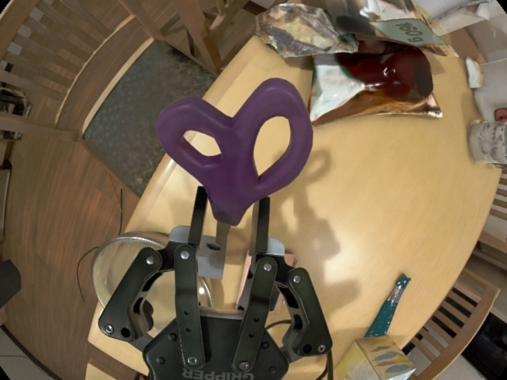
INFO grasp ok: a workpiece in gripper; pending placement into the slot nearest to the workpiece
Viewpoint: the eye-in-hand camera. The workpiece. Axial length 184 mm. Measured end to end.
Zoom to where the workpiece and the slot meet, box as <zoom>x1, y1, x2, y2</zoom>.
<zoom>170, 180, 270, 280</zoom>
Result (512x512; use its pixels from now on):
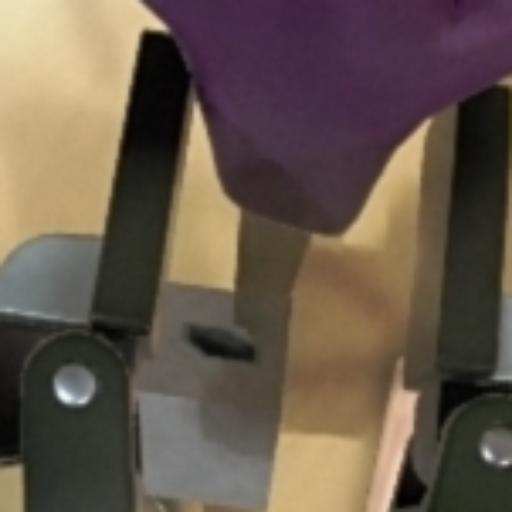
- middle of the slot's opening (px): (221, 343)
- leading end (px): (254, 330)
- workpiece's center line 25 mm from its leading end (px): (261, 289)
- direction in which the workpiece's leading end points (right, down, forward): [-0.19, 0.53, 0.83]
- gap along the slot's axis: 6.4 mm
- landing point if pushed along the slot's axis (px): (252, 347)
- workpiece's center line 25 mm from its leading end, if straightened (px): (262, 255)
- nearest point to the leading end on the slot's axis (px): (222, 326)
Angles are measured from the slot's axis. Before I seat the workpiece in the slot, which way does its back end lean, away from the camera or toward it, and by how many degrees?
Toward the camera, by 17 degrees.
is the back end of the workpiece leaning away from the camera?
no
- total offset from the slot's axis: 6.7 mm
